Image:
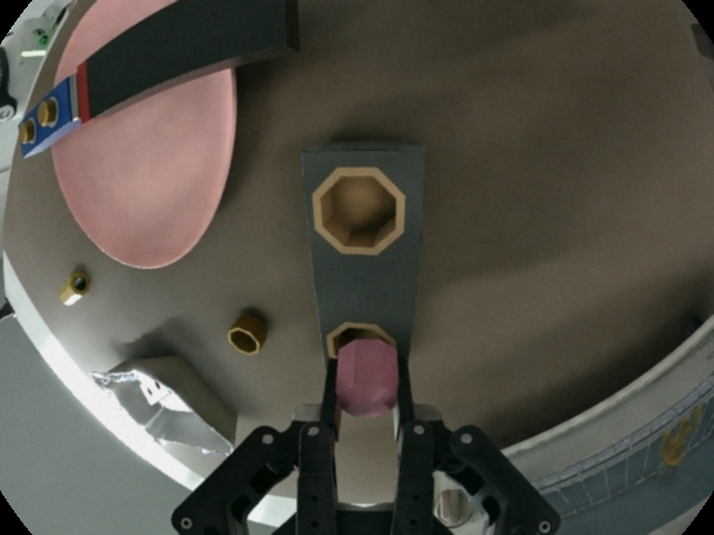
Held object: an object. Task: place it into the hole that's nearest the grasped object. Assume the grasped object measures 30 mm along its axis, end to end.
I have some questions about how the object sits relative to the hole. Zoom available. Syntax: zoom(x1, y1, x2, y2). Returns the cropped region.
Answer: zoom(300, 300, 430, 430)
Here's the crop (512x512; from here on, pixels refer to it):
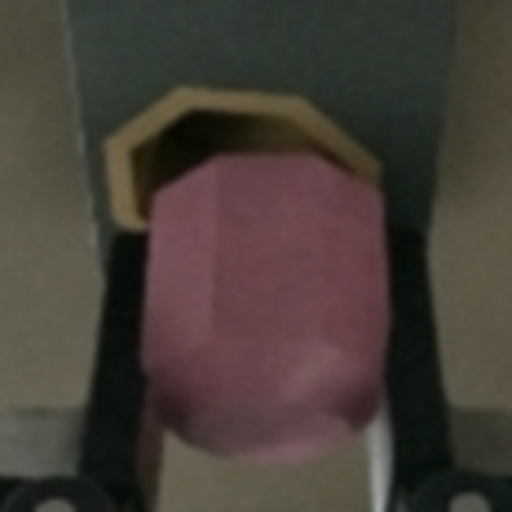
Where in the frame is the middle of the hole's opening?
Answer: [241, 194]
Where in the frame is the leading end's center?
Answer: [267, 218]
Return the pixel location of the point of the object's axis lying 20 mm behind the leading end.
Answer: [266, 357]
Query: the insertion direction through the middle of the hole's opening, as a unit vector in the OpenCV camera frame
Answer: [0.15, -0.49, 0.86]
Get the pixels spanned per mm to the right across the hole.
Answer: 7.6
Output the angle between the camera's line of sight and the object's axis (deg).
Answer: 57°
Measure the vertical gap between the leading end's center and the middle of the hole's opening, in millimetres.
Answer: 6 mm
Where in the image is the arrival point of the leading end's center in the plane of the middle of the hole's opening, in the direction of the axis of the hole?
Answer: [273, 186]
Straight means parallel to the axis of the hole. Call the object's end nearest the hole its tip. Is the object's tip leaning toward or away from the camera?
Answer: It's leaning toward the camera.
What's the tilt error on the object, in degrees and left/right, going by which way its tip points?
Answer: 8° left
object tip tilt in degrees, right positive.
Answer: -8
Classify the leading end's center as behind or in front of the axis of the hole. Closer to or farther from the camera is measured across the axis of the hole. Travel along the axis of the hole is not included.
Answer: In front
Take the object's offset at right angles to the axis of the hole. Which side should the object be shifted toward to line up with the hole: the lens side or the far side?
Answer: the far side
